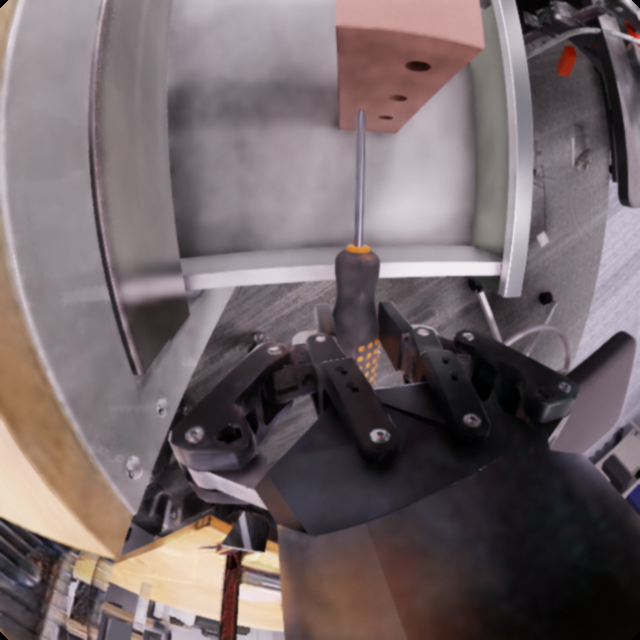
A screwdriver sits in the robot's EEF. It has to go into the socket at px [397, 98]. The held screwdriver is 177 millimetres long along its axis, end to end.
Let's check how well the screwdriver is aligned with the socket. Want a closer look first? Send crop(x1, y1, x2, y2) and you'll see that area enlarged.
crop(300, 50, 430, 180)
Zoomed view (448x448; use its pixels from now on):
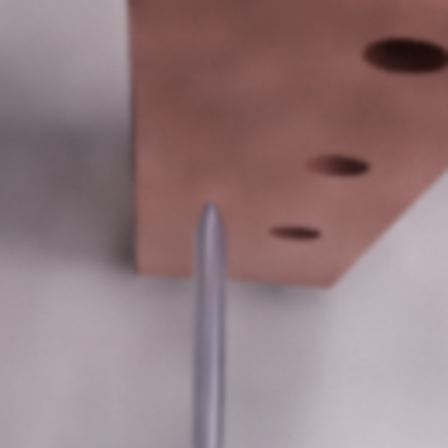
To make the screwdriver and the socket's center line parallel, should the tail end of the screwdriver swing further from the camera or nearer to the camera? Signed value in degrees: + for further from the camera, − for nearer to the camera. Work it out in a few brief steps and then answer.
If it were straight, the screwdriver would be seen about 74° from end-on
It's seen about 75° from end-on
Its tail end leans 75 - 74 = 1° further from the camera, so its leading end points nearer to the camera
Answer: -1
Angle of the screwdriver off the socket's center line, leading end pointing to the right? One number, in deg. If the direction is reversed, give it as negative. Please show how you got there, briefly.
Leading end at (210, 204)
20 mm back along its center line: (208, 336)
If it were straight, that would be at (207, 336)
The difference has a component of 1.7 px to the right
At about 7.21 px/mm, that's 1.7 / 7.21 = 0.2 mm
Its tail end leans asin(0.2 / 20) = 1° that way, so its leading end points to the left
Answer: -1
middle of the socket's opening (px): (336, 166)
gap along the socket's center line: 7.6 mm
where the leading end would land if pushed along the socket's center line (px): (211, 156)
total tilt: 1°
